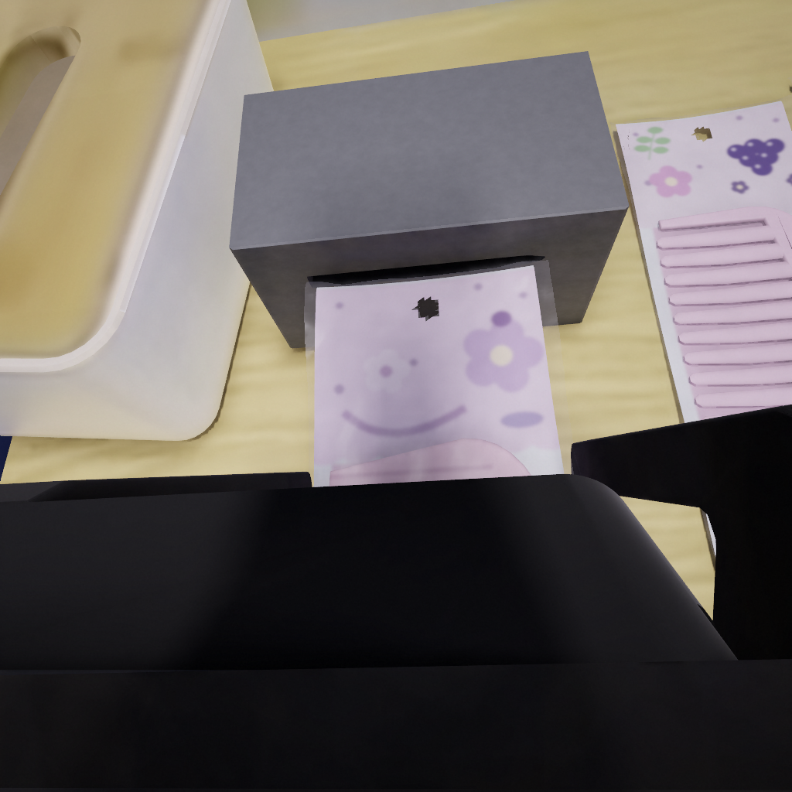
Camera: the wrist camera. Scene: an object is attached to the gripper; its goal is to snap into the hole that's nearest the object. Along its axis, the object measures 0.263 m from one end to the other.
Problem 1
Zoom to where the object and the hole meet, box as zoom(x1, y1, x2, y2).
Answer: zoom(170, 150, 650, 630)
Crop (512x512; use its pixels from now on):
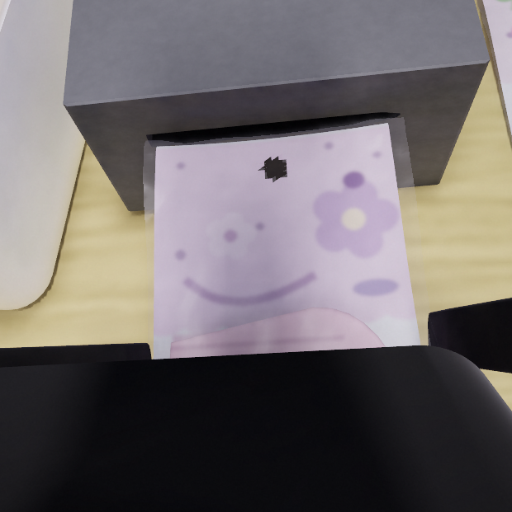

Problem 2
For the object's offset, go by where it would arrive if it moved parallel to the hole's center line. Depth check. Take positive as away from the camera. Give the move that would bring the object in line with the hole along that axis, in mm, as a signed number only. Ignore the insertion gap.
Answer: +5

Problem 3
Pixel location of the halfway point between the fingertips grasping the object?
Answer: [287, 358]

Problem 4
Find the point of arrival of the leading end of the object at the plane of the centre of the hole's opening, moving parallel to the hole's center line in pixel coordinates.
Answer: [271, 118]

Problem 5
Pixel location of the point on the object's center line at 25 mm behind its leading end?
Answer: [279, 220]

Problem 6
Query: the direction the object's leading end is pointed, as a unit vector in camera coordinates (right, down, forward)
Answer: [-0.05, -0.93, 0.37]

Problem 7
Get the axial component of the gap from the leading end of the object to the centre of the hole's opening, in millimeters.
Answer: 4

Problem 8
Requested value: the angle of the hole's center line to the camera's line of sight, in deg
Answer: 54

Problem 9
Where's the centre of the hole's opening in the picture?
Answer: [271, 129]

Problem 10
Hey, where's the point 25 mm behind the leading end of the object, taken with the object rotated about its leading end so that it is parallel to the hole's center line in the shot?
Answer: [278, 219]

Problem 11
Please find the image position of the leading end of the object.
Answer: [272, 130]

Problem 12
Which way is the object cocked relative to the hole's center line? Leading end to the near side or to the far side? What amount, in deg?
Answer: 1° to the near side

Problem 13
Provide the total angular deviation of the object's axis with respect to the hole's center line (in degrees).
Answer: 1
